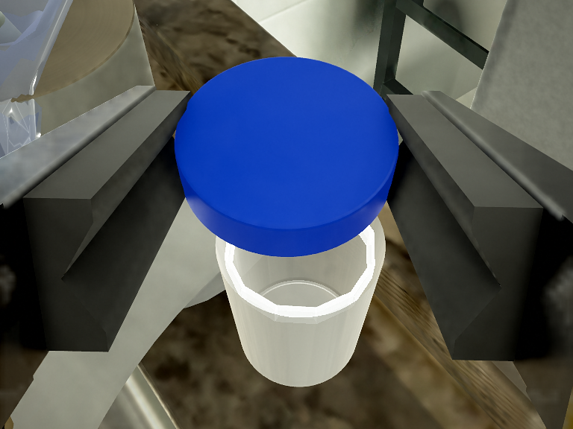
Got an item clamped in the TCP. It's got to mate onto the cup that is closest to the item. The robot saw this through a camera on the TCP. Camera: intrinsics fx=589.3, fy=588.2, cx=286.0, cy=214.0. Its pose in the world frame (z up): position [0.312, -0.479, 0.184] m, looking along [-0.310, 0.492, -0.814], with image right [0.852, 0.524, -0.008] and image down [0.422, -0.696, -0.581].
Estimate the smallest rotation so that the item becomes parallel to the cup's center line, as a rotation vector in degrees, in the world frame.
[-2, -2, 0]
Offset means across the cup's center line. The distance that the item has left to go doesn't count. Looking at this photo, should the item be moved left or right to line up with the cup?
It should be moved right.
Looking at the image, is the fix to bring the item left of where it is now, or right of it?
The fix is to bring it right.
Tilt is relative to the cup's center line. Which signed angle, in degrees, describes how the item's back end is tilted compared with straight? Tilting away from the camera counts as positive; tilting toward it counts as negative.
-3°
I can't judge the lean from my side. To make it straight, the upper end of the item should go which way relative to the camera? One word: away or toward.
away
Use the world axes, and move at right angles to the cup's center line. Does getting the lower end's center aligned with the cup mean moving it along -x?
no
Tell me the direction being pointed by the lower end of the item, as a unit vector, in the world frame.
[-0.04, 0.04, -1.00]
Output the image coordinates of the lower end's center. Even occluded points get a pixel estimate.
[286, 164]
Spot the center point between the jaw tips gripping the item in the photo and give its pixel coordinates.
[287, 136]
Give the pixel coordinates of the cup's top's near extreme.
[300, 313]
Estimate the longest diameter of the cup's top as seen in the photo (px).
151
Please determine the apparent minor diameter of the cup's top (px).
126
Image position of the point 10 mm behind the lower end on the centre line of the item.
[286, 134]
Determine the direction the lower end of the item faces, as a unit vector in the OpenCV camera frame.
[-0.01, 0.54, 0.84]
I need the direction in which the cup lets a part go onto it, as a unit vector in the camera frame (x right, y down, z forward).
[0.01, 0.58, 0.81]
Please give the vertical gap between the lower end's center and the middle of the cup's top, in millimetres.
32
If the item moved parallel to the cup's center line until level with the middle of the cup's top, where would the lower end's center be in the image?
[287, 243]
